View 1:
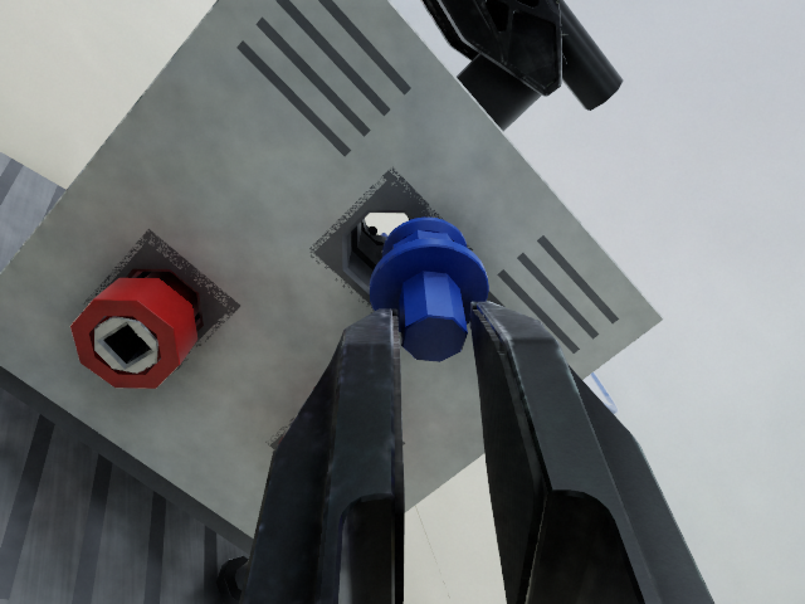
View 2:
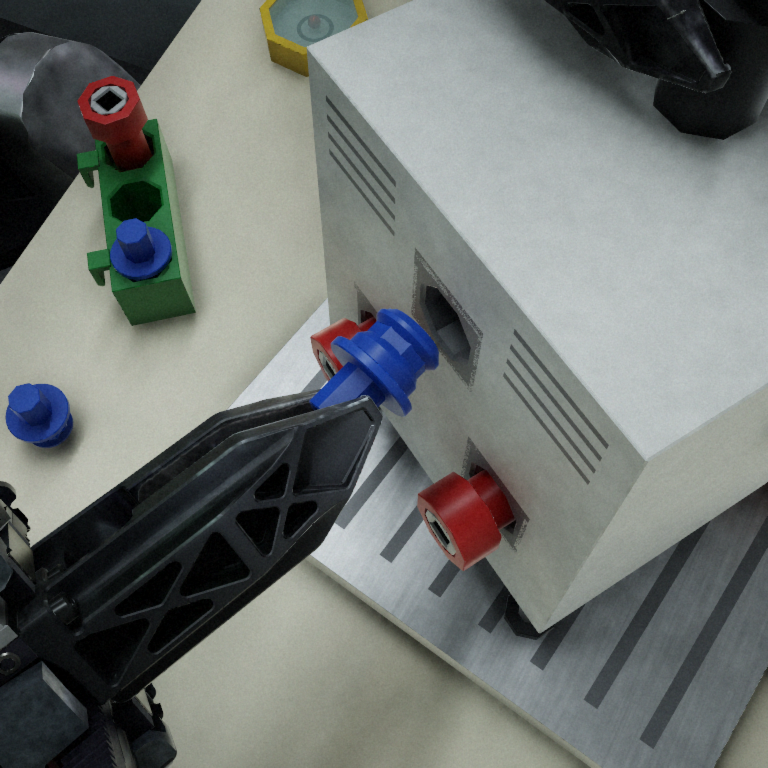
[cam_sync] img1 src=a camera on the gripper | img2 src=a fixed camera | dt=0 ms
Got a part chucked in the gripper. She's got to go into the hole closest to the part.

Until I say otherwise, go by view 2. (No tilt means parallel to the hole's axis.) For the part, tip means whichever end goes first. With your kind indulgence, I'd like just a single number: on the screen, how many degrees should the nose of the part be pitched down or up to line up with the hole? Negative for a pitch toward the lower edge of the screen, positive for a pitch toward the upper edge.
-16°

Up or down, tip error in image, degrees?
Up 16°

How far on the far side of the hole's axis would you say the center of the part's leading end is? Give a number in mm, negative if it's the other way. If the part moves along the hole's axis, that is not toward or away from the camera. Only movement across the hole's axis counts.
-9.2

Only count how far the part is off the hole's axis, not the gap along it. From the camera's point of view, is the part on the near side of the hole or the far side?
The near side.

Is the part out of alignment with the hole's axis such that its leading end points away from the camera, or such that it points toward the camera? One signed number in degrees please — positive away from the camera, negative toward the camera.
-4

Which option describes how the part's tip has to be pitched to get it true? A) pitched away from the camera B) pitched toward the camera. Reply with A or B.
A

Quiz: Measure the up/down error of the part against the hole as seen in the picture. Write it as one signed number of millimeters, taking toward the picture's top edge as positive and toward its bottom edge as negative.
+1.6 mm

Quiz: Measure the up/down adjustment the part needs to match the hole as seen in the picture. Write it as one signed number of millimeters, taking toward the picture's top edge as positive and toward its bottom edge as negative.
-1.6 mm
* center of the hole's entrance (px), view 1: [386, 252]
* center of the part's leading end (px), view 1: [424, 248]
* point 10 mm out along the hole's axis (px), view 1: [385, 267]
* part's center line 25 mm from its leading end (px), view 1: [433, 328]
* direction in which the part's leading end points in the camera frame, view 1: [-0.04, -0.65, 0.76]
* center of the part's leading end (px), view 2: [415, 332]
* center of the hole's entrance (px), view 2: [444, 323]
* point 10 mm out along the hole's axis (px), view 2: [409, 343]
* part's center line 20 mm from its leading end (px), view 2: [352, 395]
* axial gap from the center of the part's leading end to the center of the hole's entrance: 10.4 mm
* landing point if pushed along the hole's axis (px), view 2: [453, 311]
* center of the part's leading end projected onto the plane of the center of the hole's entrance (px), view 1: [421, 234]
